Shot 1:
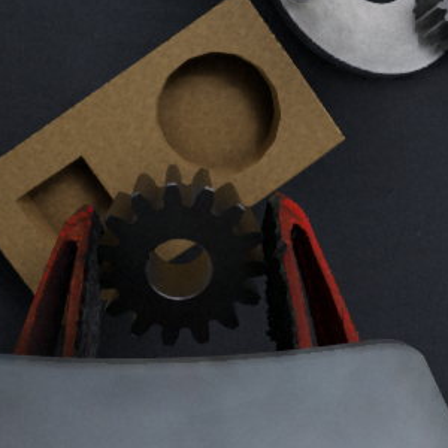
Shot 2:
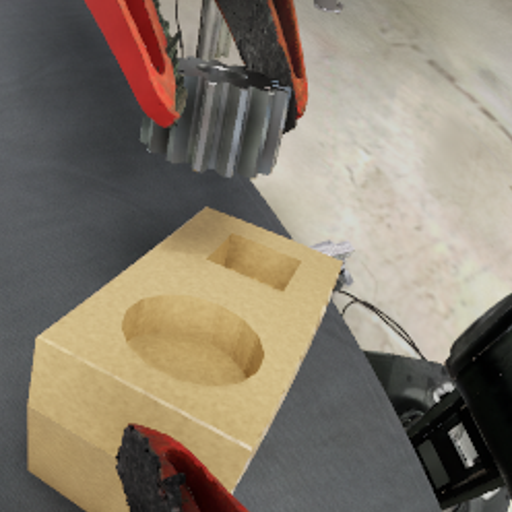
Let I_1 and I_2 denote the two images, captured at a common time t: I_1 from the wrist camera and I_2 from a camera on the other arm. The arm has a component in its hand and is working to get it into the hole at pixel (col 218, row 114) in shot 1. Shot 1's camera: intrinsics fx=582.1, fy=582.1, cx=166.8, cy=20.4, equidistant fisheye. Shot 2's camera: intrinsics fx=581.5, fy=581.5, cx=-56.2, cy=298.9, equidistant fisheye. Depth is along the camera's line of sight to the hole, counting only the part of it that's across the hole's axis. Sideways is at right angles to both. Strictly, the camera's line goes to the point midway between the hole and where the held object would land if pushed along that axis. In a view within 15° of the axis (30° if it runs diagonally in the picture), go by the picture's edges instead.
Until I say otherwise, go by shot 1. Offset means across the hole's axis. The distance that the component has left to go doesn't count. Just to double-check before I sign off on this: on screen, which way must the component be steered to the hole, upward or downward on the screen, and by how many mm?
Upward, 30.1 mm

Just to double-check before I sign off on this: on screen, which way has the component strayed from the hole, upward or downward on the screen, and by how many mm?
Downward, 30.1 mm

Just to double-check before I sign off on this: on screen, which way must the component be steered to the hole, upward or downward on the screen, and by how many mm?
Upward, 30.1 mm

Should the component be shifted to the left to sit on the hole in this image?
No

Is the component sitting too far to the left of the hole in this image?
Yes
